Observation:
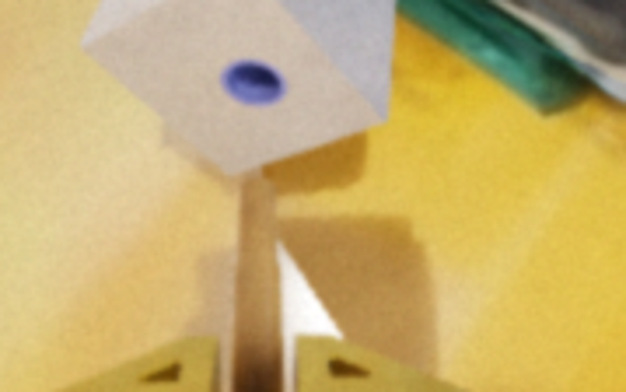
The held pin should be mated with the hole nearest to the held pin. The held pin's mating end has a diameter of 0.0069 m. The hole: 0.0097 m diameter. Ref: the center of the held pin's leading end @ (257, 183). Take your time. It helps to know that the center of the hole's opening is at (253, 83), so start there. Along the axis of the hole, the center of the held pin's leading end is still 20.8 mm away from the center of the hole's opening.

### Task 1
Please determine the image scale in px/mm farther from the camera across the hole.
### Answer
3.8

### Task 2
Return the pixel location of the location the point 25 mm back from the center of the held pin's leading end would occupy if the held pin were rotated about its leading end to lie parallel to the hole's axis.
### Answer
(224, 336)

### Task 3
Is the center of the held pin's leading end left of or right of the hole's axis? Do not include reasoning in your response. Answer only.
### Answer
Right

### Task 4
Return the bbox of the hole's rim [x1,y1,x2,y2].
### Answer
[226, 64, 280, 102]

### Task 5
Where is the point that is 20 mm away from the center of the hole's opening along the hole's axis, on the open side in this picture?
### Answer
(231, 174)

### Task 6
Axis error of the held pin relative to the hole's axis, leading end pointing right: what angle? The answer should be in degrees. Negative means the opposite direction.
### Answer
-11

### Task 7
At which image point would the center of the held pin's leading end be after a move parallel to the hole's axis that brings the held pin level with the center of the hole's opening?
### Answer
(277, 87)

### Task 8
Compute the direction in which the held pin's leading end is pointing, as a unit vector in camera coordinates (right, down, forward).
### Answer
[-0.02, -0.84, 0.55]

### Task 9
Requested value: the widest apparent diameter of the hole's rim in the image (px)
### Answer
55 px

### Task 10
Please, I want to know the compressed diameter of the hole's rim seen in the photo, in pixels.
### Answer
37 px

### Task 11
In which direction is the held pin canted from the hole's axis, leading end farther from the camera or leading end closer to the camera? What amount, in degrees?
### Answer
Closer, 8 degrees

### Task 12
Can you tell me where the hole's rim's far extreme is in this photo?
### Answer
(250, 101)
